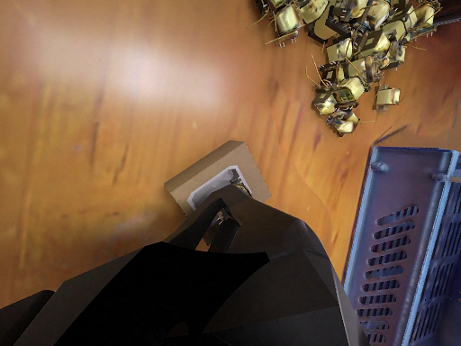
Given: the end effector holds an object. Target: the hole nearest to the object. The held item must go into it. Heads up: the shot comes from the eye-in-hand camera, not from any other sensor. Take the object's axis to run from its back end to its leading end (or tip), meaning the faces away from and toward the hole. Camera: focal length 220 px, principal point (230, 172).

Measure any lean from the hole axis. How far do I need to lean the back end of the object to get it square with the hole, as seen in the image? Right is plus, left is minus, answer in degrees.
-8°
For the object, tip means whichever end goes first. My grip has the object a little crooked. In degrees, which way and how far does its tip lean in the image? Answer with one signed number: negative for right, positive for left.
8°
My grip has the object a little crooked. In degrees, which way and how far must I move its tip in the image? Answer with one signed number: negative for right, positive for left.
-8°
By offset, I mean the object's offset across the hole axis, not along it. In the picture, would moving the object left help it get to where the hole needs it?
Yes
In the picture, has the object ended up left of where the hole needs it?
No
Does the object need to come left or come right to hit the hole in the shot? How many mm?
Left, 2.2 mm
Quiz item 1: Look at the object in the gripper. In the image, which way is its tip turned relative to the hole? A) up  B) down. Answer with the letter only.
B
